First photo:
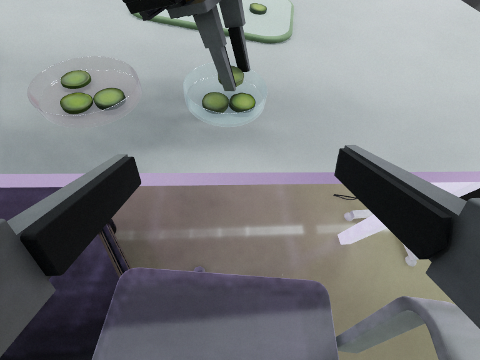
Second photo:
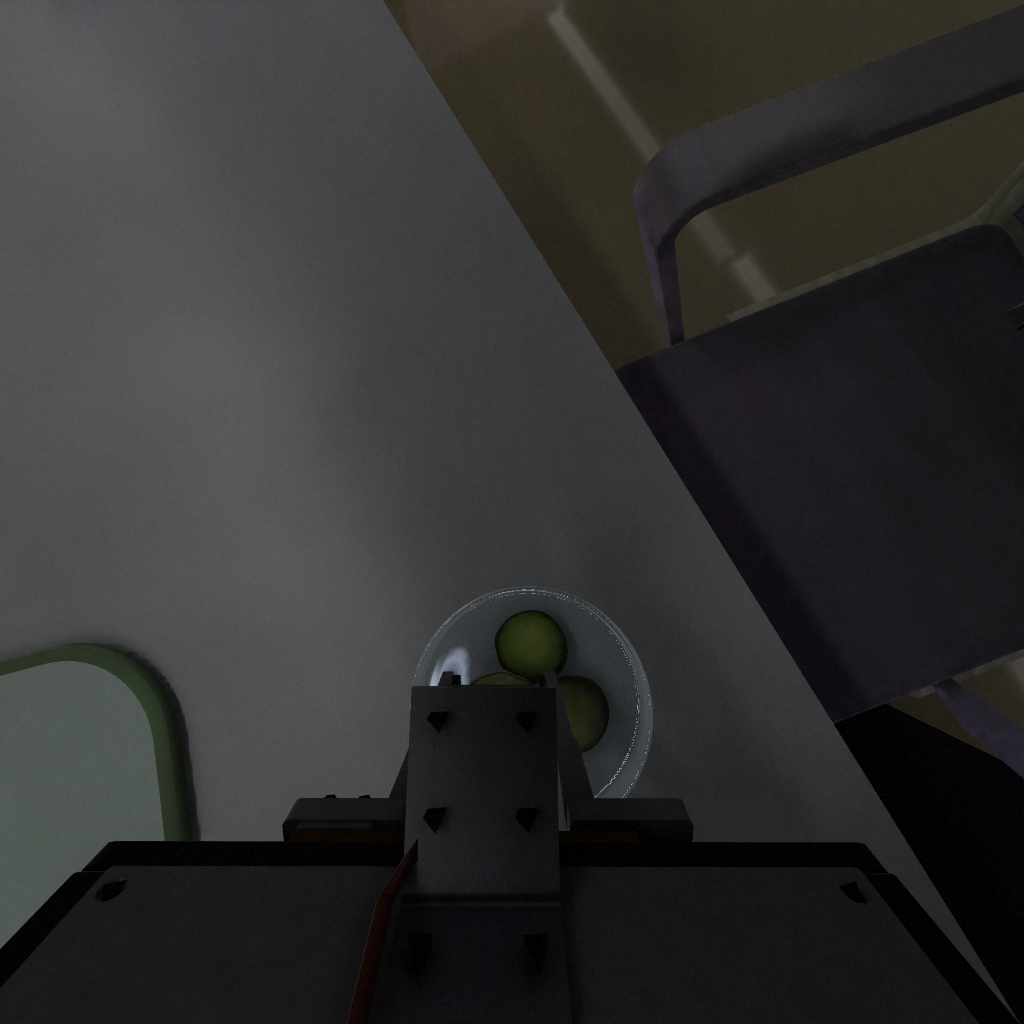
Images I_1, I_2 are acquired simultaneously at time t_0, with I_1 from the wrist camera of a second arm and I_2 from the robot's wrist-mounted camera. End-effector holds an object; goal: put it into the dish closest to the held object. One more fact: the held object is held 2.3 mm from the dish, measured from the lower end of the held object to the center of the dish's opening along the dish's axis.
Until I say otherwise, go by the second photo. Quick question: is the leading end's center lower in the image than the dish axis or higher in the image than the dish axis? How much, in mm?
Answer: higher, 1 mm

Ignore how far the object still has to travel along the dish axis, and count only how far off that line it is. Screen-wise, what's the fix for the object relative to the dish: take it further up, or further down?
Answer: Take it further down on the screen.
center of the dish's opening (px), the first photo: (226, 85)
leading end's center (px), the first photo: (231, 78)
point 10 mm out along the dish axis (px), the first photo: (226, 76)
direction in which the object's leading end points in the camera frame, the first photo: [-0.07, 0.46, 0.88]
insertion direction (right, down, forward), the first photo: [-0.09, 0.51, 0.85]
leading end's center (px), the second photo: (498, 708)
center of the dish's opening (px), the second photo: (528, 710)
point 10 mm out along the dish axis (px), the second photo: (527, 717)
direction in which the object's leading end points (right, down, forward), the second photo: [0.00, 0.16, 0.99]
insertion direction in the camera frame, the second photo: [0.07, 0.15, 0.99]
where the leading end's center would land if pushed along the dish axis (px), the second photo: (499, 707)
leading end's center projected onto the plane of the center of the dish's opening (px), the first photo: (231, 80)
